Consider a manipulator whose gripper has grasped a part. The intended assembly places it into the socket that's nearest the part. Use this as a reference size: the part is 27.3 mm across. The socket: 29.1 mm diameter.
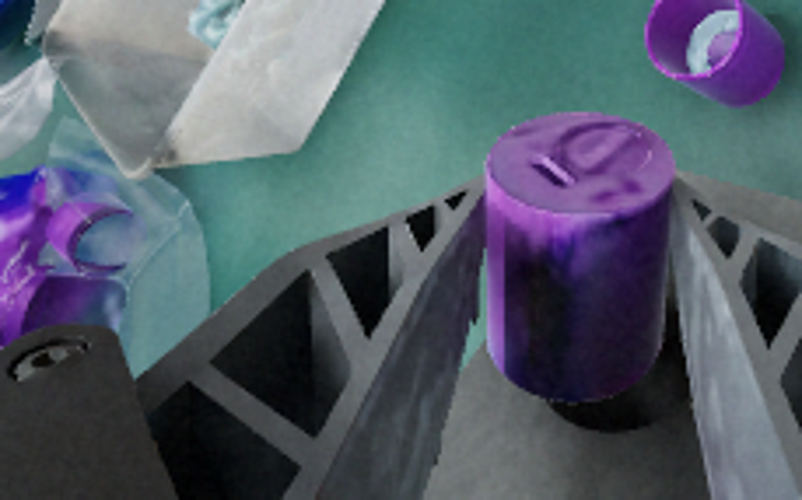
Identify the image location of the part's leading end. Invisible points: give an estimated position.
(575, 327)

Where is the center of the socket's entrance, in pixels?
(621, 337)

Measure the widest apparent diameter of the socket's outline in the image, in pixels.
188

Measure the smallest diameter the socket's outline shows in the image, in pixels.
165

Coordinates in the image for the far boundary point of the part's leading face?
(562, 267)

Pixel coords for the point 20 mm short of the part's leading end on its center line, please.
(579, 216)

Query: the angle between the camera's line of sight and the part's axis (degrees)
47

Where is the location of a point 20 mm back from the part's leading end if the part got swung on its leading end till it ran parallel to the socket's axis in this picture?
(552, 234)

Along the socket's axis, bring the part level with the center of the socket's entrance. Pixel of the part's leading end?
(580, 344)

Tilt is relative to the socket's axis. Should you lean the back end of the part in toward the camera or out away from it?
toward

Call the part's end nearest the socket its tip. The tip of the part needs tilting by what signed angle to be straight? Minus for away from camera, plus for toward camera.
-7°

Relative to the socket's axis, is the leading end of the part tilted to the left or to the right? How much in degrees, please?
13° left

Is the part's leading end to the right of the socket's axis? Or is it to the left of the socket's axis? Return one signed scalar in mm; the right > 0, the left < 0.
-7

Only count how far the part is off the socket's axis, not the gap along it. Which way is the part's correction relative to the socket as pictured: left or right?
Right
